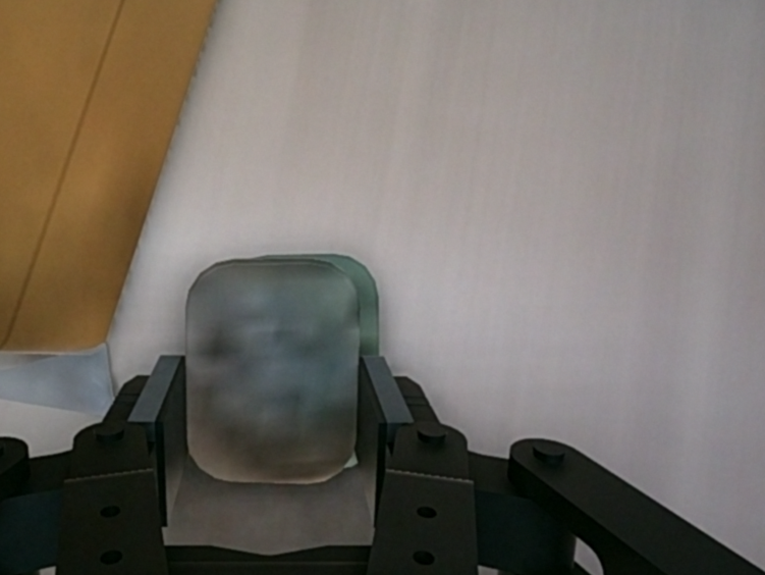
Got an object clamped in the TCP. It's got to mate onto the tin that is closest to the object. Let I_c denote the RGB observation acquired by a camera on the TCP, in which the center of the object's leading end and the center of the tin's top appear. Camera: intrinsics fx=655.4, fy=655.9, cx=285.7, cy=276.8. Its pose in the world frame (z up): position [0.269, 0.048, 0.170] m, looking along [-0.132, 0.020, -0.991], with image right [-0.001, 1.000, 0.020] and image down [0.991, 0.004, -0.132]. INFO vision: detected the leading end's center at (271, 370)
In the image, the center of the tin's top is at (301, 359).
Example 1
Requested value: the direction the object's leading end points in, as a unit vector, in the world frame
[-0.32, 0.01, -0.95]
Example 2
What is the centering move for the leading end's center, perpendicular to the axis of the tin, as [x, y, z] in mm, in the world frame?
[-2.6, 7.3, 0.0]
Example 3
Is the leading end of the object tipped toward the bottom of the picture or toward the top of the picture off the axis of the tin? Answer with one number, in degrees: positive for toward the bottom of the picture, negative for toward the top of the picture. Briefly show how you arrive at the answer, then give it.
Leading end at (271, 370)
10 mm back along its center line: (271, 385)
If it were straight, that would be at (271, 370)
The difference has a component of 14.9 px toward the bottom of the picture
At about 4.69 px/mm, that's 14.9 / 4.69 = 3.2 mm
Its tail end leans asin(3.2 / 10) = 19° that way, so its leading end points toward the top of the picture
So: -19
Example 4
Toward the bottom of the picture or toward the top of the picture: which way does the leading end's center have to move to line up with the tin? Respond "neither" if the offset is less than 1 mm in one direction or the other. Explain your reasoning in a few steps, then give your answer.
Leading end at (271, 370), tin at (301, 359)
Gap along the axis ≈ 10.5 mm
Pushed straight on, it lands at (271, 369)
Its miss has a component of 10.7 px toward the bottom of the picture
Scale that way ≈ 4.08 px/mm
Offset = 10.7 / 4.08 = 2.6 mm
So: Up
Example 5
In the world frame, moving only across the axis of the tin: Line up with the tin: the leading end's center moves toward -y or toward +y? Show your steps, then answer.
Move to the right ≈ 7.3 mm, along [0.00, 1.00, 0.00]
Move toward the bottom of the picture ≈ -2.6 mm, along [1.00, 0.00, 0.00]
y: 7.3 × 1.0 + -2.6 × 0.0 = 7.3 mm
So: +y
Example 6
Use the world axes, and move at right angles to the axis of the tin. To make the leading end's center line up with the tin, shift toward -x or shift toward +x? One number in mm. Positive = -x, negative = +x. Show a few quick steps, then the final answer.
Move to the right ≈ 7.3 mm, along [0.00, 1.00, 0.00]
Move toward the bottom of the picture ≈ -2.6 mm, along [1.00, 0.00, 0.00]
x: 7.3 × 0.0 + -2.6 × 1.0 = -2.6 mm
So: 2.6
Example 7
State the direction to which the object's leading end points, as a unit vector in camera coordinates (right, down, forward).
[-0.01, -0.19, 0.98]
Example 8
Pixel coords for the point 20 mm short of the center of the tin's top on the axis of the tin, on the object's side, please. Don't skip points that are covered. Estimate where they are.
(305, 358)
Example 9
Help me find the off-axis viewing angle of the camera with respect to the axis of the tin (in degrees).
2°
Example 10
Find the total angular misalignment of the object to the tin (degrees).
19°
